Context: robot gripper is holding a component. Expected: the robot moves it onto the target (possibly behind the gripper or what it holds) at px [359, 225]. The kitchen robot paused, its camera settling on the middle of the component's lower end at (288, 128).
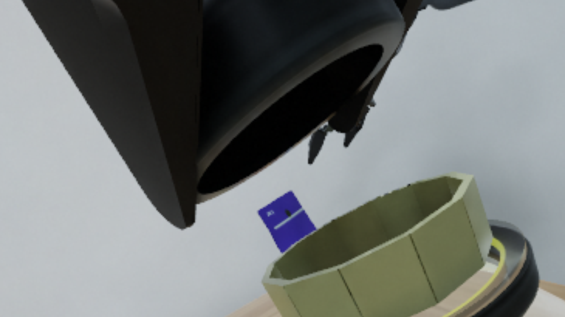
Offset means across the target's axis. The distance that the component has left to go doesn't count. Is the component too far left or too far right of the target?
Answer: left

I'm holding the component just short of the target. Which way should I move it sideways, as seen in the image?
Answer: Right.

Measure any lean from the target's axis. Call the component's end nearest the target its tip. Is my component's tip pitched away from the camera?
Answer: No.

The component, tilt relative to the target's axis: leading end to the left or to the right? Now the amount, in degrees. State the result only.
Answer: Right, 8°

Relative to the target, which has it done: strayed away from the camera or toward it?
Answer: away

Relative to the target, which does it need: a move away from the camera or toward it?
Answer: toward

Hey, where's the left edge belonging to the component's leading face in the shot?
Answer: (186, 207)

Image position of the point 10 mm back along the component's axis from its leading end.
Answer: (247, 64)

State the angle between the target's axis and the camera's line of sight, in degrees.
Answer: 78°

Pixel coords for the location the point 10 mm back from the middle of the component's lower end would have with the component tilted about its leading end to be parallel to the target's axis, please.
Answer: (254, 57)

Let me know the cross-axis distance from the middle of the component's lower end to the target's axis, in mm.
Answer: 5.7 mm
